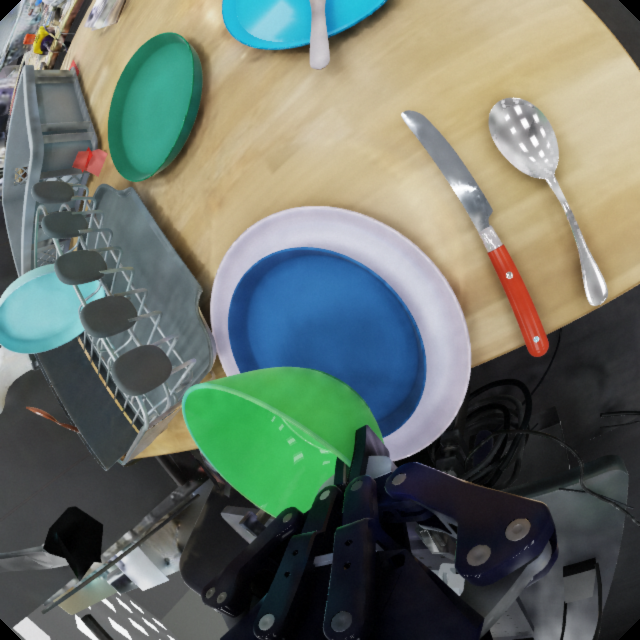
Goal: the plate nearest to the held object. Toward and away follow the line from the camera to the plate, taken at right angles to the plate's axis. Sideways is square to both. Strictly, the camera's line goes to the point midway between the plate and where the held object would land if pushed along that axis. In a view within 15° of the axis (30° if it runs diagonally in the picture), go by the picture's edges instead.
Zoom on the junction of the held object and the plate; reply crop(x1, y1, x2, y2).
crop(170, 200, 540, 570)
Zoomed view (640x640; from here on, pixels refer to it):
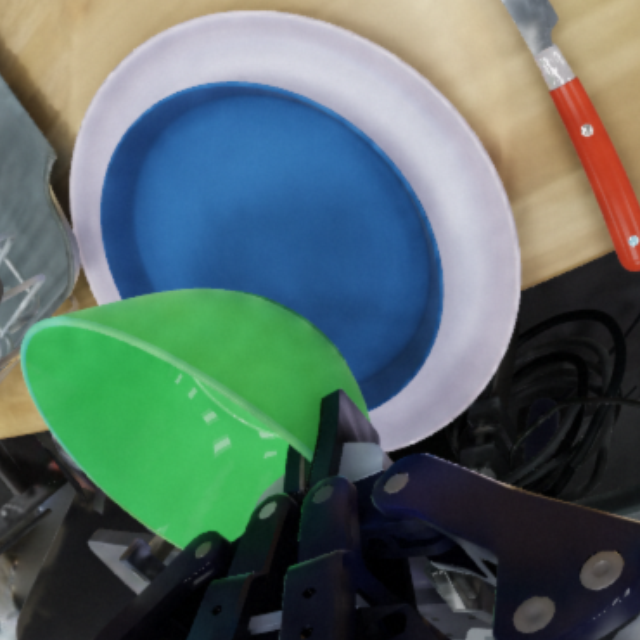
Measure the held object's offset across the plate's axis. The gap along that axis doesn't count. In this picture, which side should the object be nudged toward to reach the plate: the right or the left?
It should be nudged toward the left.
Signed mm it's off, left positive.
-33.1 mm
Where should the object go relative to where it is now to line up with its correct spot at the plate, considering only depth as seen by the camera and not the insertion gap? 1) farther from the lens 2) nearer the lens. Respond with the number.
2
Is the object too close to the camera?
No.
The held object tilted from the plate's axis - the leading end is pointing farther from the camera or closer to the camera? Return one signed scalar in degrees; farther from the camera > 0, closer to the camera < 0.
-7
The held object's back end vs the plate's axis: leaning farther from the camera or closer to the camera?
Farther
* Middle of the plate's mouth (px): (247, 277)
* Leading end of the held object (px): (264, 368)
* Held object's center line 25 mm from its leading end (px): (236, 407)
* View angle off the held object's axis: 54°
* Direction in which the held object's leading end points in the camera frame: [0.47, -0.46, 0.75]
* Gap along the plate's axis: 29.7 mm
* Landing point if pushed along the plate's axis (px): (290, 332)
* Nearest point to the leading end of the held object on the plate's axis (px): (216, 308)
